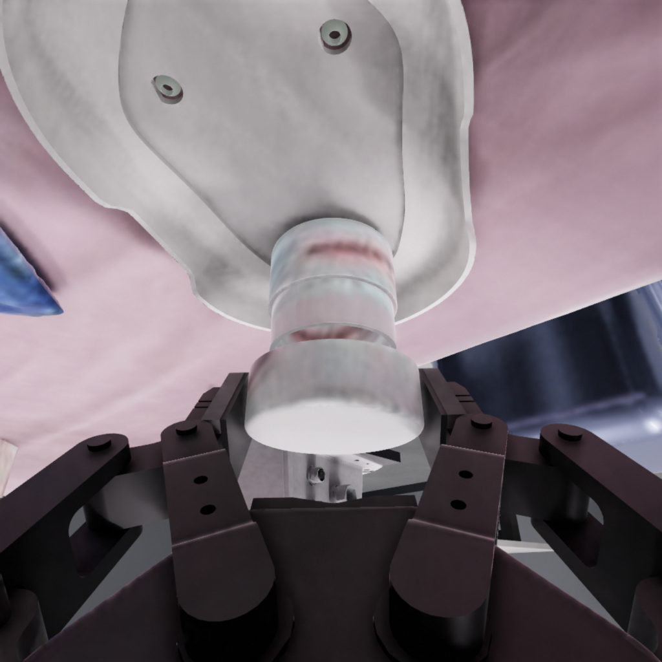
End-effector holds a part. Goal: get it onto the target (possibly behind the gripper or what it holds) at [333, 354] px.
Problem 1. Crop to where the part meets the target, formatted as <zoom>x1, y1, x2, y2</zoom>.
<zoom>230, 280, 470, 520</zoom>
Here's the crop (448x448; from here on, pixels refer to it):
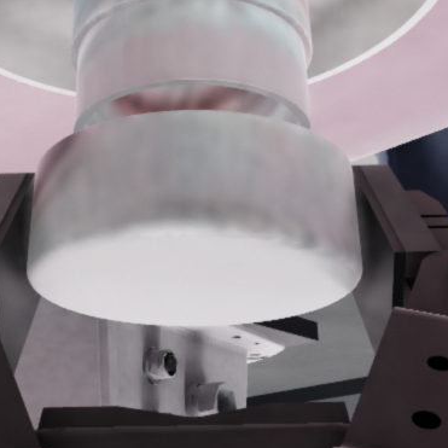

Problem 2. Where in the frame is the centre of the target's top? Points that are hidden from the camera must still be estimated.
[192, 138]

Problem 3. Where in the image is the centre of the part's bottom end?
[193, 181]

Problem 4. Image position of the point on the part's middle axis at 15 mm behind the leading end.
[194, 263]

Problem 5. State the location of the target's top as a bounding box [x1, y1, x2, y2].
[75, 80, 311, 184]

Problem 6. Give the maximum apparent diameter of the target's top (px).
236 px

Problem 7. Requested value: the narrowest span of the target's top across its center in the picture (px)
103 px

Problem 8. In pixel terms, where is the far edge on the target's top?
[193, 184]

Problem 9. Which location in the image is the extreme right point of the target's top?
[312, 137]

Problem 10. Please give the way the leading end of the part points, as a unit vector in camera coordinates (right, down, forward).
[0.00, -0.88, 0.48]

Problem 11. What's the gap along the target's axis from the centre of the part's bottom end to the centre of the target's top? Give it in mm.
12.0 mm

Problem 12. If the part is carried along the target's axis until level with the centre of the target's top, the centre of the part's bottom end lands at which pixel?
[192, 121]

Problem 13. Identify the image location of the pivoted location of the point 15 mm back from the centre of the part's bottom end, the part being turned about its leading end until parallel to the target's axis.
[195, 264]

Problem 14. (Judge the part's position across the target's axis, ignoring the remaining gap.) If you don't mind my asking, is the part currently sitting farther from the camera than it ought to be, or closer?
closer
